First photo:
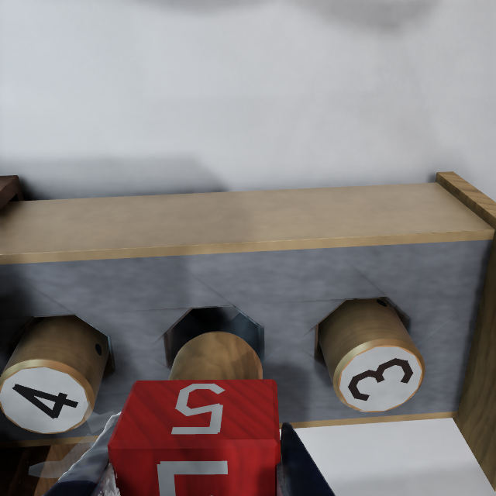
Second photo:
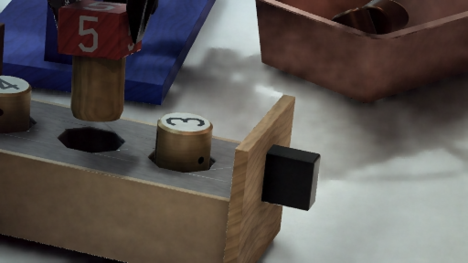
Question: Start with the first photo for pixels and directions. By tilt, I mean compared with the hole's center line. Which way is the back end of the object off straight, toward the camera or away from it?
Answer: Toward the camera, by 8°.
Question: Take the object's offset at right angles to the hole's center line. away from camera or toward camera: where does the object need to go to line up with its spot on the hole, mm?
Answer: away from camera, 2.2 mm
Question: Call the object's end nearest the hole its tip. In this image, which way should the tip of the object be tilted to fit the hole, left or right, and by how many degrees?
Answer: Left, 5 degrees
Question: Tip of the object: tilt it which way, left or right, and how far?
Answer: 5° to the left
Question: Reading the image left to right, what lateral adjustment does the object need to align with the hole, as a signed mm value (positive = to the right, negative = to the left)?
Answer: -0.9 mm
